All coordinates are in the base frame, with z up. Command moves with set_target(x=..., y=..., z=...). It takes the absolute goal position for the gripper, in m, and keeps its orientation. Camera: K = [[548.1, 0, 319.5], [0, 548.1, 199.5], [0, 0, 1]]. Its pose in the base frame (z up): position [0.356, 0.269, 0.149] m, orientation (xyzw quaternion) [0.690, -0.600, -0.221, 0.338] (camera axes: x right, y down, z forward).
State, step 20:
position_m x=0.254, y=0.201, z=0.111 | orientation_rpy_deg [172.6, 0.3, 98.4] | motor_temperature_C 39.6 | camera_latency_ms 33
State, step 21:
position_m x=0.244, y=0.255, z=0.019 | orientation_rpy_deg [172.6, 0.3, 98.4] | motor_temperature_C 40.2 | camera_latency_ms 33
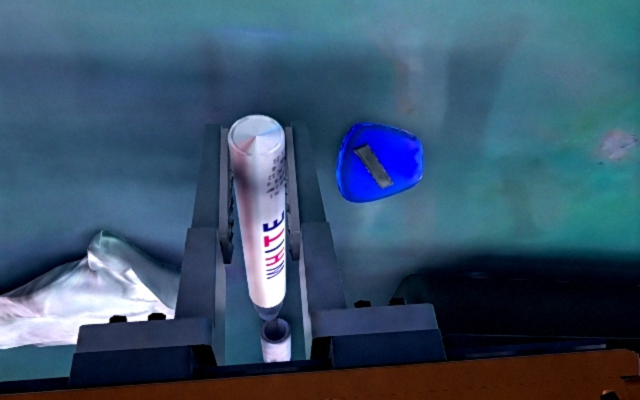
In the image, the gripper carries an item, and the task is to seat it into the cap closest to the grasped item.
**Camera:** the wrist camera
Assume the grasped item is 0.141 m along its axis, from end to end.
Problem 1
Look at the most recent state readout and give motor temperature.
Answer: 40.2 C
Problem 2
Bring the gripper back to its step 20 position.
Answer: set_target(x=0.254, y=0.201, z=0.111)
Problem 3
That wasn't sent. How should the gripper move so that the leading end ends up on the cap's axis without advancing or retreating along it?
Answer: set_target(x=0.244, y=0.253, z=0.021)
